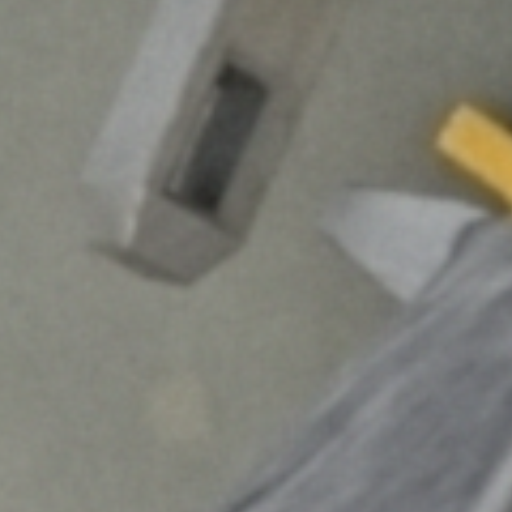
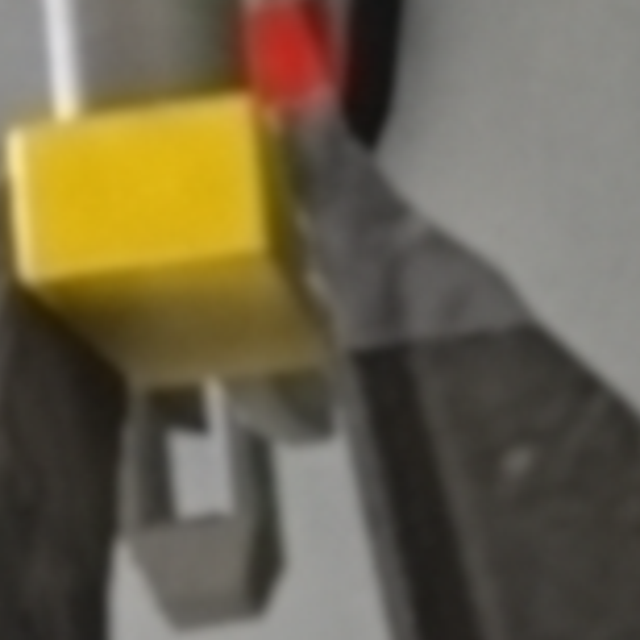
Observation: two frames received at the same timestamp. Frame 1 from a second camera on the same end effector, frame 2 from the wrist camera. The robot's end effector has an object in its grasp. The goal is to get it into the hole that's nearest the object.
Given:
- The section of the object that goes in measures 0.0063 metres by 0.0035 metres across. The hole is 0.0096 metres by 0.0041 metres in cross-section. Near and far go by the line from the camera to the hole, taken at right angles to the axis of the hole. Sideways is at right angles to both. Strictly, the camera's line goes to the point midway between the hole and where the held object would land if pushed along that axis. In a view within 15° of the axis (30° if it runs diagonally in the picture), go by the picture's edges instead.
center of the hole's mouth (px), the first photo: (228, 137)
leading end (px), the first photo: (345, 216)
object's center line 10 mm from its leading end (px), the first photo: (419, 250)
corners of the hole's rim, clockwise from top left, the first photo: (232, 53), (284, 86), (224, 221), (170, 190)
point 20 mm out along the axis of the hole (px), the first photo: (400, 142)
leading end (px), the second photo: (309, 415)
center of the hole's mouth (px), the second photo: (178, 441)
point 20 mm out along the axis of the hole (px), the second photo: (96, 300)
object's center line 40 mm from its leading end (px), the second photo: (173, 232)
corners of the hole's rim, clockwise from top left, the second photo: (135, 374), (207, 362), (222, 509), (149, 522)
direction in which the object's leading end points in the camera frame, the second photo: [0.07, 0.18, 0.98]
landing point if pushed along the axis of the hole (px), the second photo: (320, 436)
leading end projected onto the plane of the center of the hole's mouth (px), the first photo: (318, 214)

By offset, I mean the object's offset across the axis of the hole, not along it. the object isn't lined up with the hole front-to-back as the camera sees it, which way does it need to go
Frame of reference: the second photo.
back, away from the camera

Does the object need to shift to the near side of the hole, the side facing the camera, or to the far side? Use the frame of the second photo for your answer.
far

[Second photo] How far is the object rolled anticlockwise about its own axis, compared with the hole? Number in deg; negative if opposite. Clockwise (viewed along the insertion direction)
-2

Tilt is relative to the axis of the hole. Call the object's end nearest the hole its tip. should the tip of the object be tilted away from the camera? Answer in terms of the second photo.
no

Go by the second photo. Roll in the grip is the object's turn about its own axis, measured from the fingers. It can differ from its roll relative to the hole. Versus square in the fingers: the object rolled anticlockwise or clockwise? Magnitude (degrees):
clockwise, 3°
